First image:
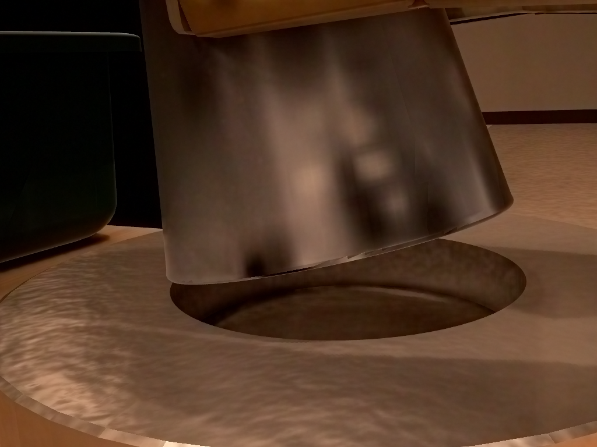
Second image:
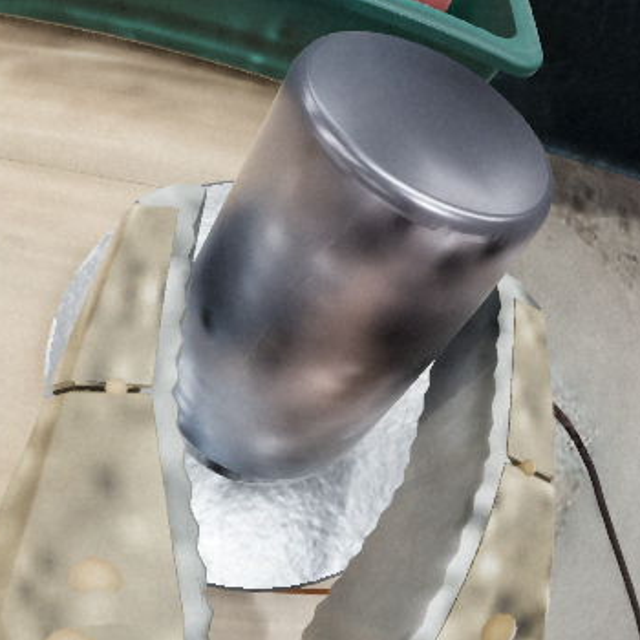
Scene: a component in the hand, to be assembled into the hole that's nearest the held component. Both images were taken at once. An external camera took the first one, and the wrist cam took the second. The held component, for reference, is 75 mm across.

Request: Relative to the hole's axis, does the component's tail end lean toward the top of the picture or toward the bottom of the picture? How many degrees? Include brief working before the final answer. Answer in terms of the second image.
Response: Leading end at (272, 364)
50 mm back along its center line: (327, 283)
If it were straight, that would be at (317, 324)
The difference has a component of 42.3 px toward the top of the picture
At about 4.15 px/mm, that's 42.3 / 4.15 = 10.2 mm
Its tail end leans asin(10.2 / 50) = 12° that way, so its leading end points toward the bottom of the picture
So: 12° up
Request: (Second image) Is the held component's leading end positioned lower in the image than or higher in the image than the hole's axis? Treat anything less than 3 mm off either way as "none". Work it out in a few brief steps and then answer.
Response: Leading end at (272, 364), hole at (269, 372)
Gap along the axis ≈ 8.4 mm
Pushed straight in, it lands at (267, 369)
Its miss has a component of 3.3 px toward the top of the picture
Scale that way ≈ 2.92 px/mm
Offset = 3.3 / 2.92 = 1.1 mm
So: none
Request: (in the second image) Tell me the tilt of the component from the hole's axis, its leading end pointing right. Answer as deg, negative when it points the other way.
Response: -4
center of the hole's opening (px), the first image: (344, 274)
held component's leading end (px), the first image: (337, 237)
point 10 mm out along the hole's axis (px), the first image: (343, 230)
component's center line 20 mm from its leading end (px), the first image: (317, 147)
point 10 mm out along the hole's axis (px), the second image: (275, 367)
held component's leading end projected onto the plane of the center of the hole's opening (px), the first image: (339, 274)
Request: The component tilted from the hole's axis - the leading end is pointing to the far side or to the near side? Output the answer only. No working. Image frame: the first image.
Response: near side
